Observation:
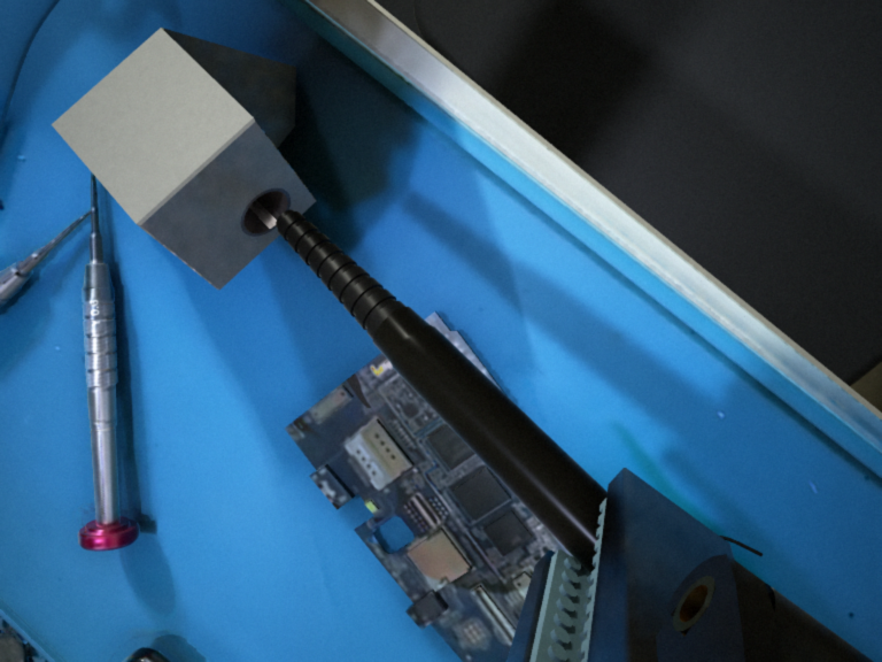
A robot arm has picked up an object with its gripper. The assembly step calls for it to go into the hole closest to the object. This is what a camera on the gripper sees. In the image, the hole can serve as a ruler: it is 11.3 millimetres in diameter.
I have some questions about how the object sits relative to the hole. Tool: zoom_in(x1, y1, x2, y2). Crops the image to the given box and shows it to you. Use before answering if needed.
zoom_in(200, 150, 370, 320)
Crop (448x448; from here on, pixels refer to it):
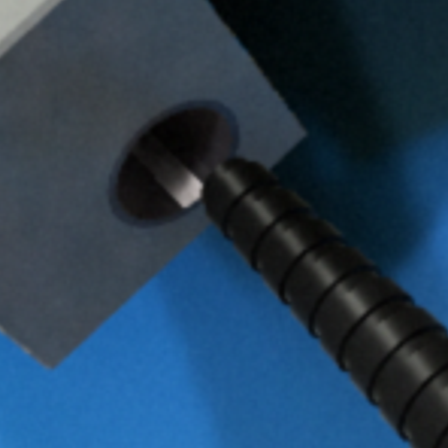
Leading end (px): (224, 180)
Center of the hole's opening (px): (174, 164)
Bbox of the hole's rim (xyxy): [116, 107, 231, 219]
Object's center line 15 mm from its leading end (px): (337, 294)
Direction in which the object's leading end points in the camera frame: [-0.68, -0.66, 0.33]
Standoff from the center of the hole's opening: 2.7 mm
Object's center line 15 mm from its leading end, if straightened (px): (331, 291)
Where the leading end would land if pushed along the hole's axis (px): (205, 160)
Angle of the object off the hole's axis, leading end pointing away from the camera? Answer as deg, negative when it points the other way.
-3.8
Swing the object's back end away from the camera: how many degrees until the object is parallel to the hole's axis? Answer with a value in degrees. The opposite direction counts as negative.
-3.8
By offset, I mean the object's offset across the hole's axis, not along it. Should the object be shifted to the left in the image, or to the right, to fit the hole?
It should be shifted to the left.
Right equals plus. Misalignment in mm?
2.0 mm
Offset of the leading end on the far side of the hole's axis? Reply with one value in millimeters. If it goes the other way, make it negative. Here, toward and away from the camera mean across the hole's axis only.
2.5
